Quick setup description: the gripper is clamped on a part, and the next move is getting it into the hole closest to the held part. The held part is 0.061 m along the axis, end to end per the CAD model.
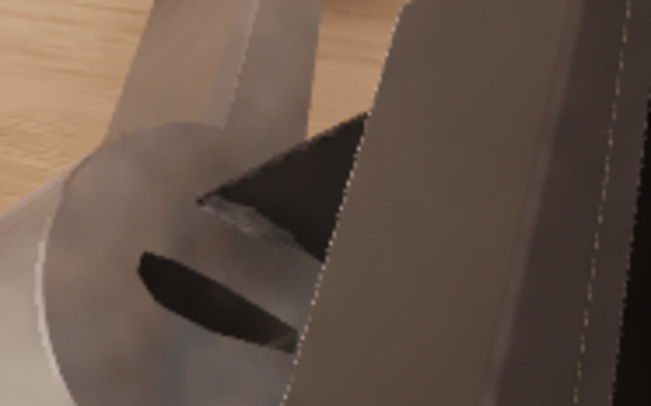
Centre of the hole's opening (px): (218, 308)
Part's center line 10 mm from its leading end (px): (315, 208)
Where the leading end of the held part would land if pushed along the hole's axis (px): (235, 247)

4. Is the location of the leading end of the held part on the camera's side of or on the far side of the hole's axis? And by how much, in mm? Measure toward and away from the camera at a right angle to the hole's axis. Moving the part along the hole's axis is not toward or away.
5.1 mm to the far side

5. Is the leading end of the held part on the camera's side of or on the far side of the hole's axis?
Far side

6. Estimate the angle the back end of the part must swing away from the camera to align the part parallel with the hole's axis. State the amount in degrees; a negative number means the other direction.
3

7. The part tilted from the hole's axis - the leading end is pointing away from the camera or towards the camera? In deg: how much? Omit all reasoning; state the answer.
3° away
